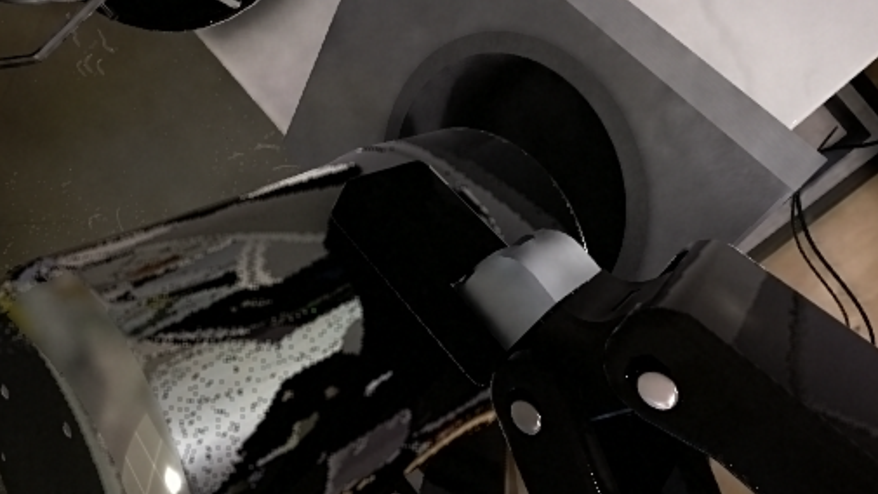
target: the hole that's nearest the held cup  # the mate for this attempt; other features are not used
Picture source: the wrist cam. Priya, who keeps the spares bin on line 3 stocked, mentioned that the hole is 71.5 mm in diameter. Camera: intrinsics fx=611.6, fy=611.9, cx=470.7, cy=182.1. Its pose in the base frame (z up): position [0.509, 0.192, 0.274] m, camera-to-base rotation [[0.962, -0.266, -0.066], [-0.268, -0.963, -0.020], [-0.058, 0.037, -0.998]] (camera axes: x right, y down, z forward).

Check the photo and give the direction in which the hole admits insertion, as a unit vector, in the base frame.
[0.58, 0.00, -0.81]

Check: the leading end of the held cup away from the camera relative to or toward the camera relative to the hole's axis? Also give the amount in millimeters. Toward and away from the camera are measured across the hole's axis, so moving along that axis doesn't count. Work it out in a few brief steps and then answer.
Leading end at (471, 257), hole at (494, 194)
Gap along the axis ≈ 5.8 mm
Pushed straight in, it lands at (484, 251)
Its miss has a component of 31.0 px away from the camera
Scale that way ≈ 2.96 px/mm
Offset = 31.0 / 2.96 = 10.5 mm
Final answer: away, 10.5 mm

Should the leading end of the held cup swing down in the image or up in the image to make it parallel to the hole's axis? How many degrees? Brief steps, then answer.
Leading end at (471, 257)
50 mm back along its center line: (319, 333)
If it were straight, that would be at (316, 328)
The difference has a component of 5.3 px down in the image
At about 5.14 px/mm, that's 5.3 / 5.14 = 1.0 mm
Its tail end leans asin(1.0 / 50) = 1° that way, so its leading end points up in the image
Final answer: down, 1°
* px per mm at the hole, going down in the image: 3.9
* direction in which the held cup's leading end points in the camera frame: [0.59, -0.20, 0.78]
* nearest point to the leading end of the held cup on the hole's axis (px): (481, 199)
